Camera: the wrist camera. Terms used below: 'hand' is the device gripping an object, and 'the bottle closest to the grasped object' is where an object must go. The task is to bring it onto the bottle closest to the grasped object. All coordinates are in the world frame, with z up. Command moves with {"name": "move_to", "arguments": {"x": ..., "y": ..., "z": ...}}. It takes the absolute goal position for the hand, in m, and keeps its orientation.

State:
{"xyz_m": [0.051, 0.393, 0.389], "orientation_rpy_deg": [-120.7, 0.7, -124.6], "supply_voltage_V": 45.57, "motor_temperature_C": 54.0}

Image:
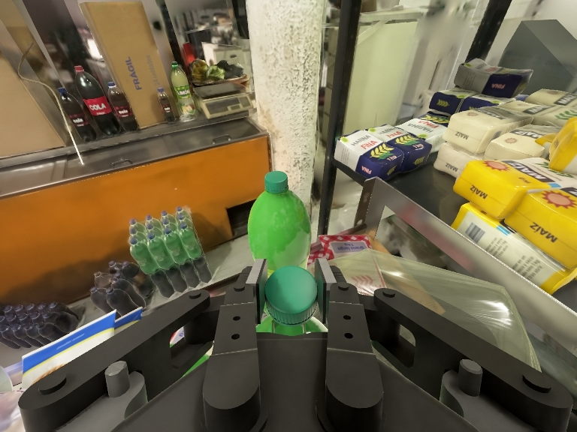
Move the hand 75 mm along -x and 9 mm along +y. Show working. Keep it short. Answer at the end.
Now at [0.051, 0.393, 0.389]
Move by [-0.075, 0.009, 0.000]
x: 0.051 - 0.075 = -0.024
y: 0.393 + 0.009 = 0.402
z: 0.389 + 0.000 = 0.389
Answer: {"name": "move_to", "arguments": {"x": -0.024, "y": 0.402, "z": 0.389}}
